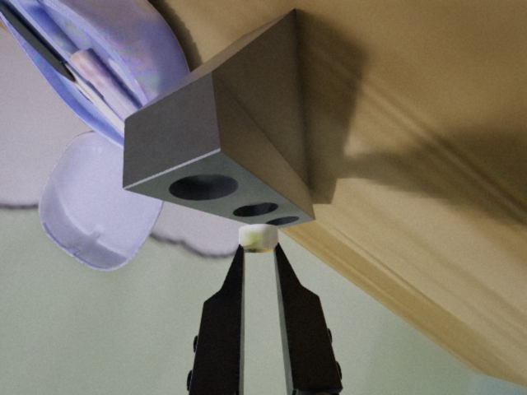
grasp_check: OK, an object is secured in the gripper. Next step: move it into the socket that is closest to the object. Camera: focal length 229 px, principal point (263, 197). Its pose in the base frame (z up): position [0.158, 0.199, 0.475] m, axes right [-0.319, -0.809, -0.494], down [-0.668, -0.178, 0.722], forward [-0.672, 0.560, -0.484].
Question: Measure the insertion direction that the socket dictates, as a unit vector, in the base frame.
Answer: [0.46, 0.47, -0.75]
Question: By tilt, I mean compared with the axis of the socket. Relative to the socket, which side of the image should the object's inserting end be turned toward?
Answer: Left
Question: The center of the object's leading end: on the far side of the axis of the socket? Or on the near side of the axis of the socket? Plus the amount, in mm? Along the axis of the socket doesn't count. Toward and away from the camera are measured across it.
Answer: 0 mm
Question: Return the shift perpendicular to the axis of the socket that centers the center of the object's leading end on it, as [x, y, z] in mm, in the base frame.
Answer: [0.3, -0.3, 0.0]
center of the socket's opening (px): (255, 210)
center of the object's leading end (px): (258, 228)
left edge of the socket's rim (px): (232, 213)
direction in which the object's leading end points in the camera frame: [-0.04, -0.94, 0.35]
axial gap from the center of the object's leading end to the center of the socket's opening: 10 mm
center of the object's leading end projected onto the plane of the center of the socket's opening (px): (255, 210)
